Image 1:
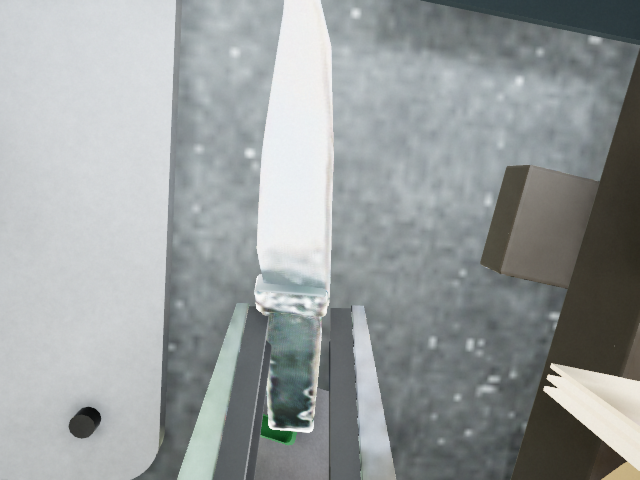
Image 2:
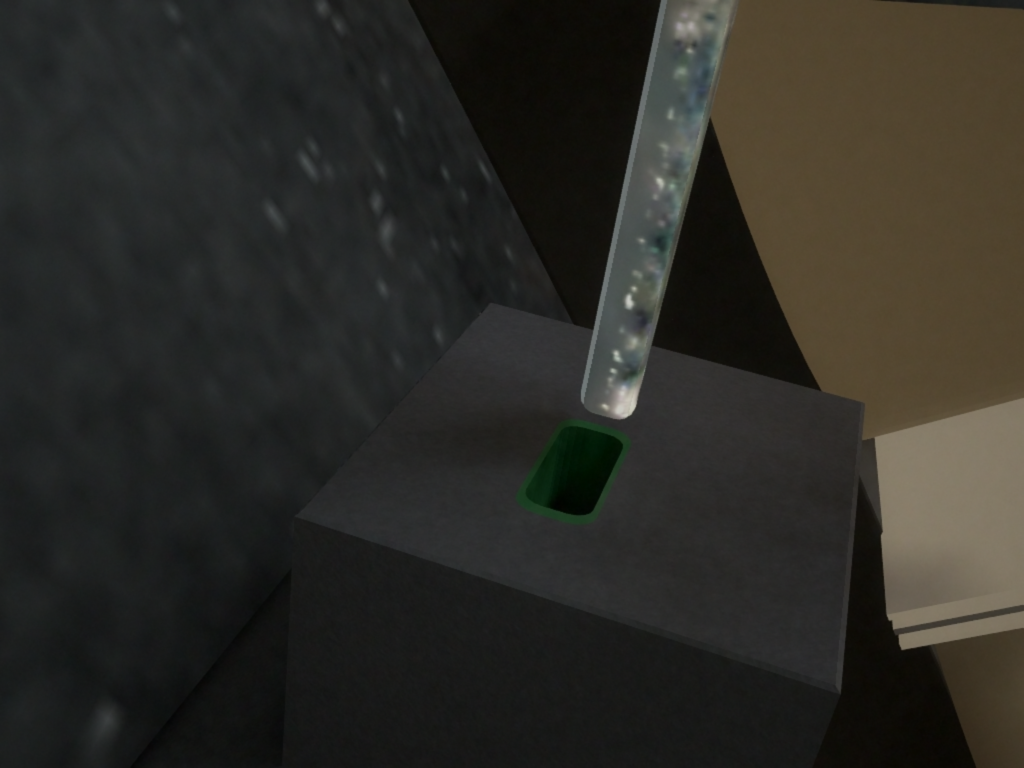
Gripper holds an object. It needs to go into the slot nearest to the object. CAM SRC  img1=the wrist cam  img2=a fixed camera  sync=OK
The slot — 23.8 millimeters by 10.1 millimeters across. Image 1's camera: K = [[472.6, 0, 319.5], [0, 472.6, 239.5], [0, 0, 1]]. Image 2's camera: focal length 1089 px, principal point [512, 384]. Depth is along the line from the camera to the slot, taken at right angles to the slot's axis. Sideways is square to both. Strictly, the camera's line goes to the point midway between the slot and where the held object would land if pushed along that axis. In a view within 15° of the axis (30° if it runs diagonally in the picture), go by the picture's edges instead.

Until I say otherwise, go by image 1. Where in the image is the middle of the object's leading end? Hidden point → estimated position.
[291, 424]
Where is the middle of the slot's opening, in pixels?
[269, 427]
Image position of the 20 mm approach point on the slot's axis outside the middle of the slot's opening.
[279, 408]
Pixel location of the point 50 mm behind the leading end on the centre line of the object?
[291, 368]
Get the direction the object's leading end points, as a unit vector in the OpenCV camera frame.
[-0.04, 0.73, 0.68]
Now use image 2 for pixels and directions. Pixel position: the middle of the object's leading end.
[615, 375]
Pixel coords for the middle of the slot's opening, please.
[576, 467]
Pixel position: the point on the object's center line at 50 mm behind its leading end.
[687, 66]
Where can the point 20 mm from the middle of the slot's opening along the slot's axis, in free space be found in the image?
[600, 349]
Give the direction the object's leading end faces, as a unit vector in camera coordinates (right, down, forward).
[-0.10, 0.72, 0.69]
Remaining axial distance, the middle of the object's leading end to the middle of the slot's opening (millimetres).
12.2 mm
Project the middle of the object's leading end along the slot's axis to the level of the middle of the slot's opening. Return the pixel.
[601, 443]
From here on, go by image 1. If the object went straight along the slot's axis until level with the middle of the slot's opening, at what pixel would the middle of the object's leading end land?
[285, 435]
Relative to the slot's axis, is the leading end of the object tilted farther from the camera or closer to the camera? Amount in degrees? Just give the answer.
farther, 6°
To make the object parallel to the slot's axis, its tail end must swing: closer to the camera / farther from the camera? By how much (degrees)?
farther, 6°
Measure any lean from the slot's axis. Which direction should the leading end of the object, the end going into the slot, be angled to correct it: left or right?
left
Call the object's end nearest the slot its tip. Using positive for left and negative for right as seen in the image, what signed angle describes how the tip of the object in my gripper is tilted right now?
-13°
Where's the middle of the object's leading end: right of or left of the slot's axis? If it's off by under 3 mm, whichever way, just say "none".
right
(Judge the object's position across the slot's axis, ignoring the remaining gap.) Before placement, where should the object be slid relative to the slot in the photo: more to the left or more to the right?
It should be slid more to the left.
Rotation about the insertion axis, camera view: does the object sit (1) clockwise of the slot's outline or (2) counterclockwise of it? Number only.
2
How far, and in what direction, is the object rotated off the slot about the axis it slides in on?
6 degrees counterclockwise
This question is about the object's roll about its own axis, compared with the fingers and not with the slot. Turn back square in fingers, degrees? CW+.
-3°
